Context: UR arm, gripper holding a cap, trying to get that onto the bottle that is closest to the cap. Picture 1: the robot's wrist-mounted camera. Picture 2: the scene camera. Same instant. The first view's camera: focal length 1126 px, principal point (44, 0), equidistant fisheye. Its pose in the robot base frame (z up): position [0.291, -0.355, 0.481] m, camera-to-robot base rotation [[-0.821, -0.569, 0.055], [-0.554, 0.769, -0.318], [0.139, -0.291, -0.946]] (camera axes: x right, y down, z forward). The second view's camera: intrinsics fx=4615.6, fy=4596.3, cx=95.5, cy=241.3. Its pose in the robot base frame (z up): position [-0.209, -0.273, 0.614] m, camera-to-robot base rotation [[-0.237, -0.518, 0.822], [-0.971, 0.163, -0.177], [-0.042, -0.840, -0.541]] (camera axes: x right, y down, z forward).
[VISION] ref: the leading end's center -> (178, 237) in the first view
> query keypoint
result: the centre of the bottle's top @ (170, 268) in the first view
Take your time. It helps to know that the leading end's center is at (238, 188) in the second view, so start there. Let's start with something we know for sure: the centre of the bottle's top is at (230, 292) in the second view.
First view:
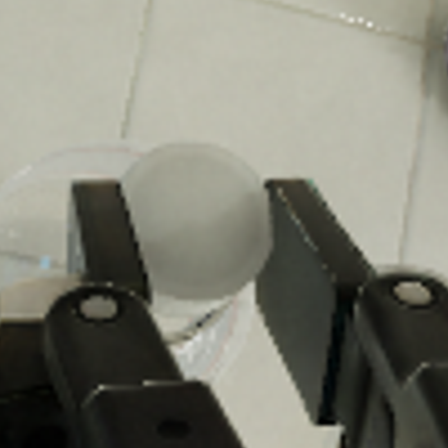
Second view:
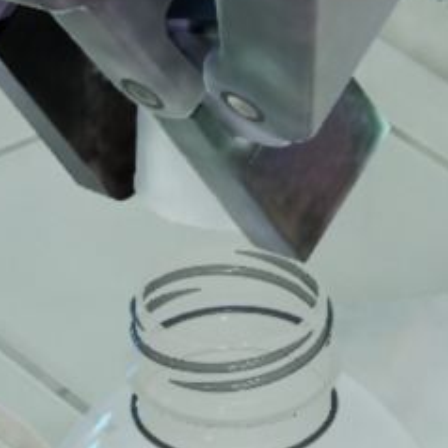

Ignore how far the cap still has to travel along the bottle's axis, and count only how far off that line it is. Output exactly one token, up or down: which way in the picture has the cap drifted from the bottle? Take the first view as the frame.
up

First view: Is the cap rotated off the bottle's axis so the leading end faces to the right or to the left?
right

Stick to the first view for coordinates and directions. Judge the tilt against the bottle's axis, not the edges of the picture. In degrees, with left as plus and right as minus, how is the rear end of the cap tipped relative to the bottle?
+3°

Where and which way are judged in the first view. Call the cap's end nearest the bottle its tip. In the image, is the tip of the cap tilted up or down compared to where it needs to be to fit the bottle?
down

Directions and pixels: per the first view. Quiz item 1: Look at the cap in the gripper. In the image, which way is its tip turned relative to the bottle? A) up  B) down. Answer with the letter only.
B
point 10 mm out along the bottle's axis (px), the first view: (185, 264)
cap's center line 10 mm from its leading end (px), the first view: (191, 223)
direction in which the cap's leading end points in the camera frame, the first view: [-0.08, 0.41, 0.91]
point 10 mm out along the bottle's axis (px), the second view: (228, 225)
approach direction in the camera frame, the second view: [0.04, 0.84, 0.54]
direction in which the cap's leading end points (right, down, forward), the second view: [0.00, 0.90, 0.43]
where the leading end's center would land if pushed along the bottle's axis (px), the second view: (240, 273)
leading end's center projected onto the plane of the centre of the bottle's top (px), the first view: (159, 244)
